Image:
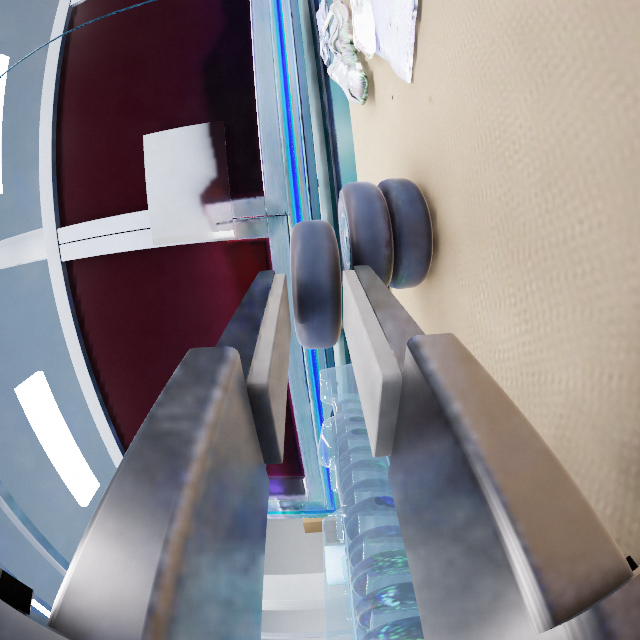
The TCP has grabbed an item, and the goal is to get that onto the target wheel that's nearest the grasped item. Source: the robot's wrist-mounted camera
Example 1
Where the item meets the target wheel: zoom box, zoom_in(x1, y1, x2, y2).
zoom_in(200, 150, 520, 470)
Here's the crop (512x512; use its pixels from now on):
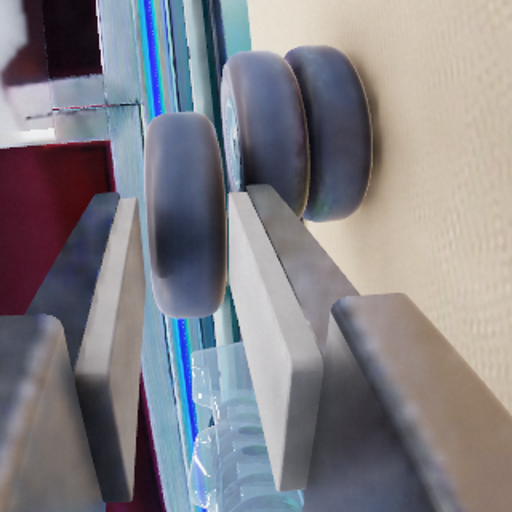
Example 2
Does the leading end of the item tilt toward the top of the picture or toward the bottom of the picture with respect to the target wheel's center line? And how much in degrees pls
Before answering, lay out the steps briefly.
Leading end at (218, 213)
10 mm back along its center line: (171, 216)
If it were straight, that would be at (172, 218)
The difference has a component of 2.6 px toward the top of the picture
At about 4.67 px/mm, that's 2.6 / 4.67 = 0.6 mm
Its rear end leans asin(0.6 / 10) = 3° that way, so its leading end points toward the bottom of the picture
Answer: Down, 3 deg
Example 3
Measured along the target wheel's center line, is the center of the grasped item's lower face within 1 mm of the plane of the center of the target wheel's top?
No
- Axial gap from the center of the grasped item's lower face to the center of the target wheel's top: 5.5 mm
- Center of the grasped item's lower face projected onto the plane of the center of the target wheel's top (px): (243, 211)
